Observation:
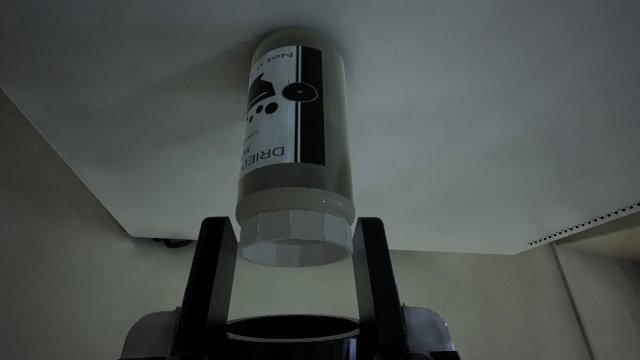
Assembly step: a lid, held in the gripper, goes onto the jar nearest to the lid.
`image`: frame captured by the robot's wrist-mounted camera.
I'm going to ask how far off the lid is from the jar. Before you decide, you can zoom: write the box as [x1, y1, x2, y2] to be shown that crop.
[130, 80, 410, 360]
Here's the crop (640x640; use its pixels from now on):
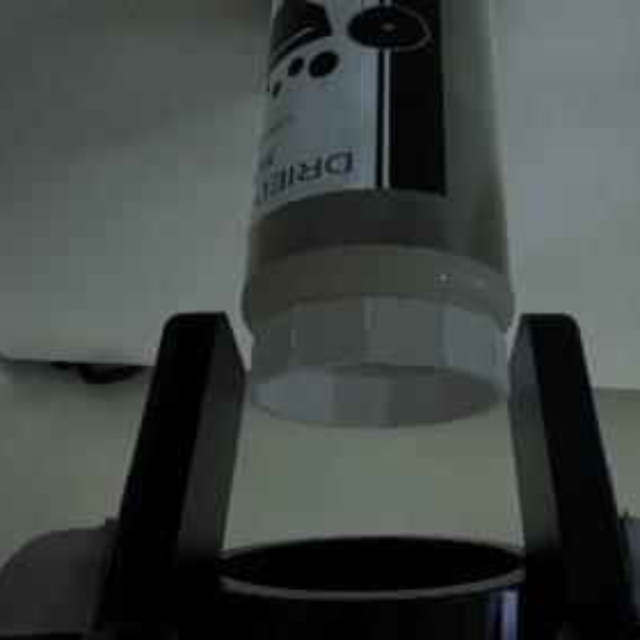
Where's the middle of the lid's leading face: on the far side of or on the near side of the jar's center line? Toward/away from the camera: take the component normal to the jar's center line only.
near side
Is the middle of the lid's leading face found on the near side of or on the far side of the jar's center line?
near side
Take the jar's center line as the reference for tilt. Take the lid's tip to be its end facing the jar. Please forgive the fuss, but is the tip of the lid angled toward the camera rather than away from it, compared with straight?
Yes
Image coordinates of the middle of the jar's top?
[378, 400]
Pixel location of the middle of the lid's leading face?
[373, 559]
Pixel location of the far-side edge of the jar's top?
[377, 429]
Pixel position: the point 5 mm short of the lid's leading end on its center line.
[372, 604]
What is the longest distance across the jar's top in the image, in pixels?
262 px
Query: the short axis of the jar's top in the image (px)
68 px
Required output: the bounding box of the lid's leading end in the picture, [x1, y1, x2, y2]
[182, 534, 555, 600]
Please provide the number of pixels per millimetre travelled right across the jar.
6.8
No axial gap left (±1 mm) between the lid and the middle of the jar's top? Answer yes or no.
no
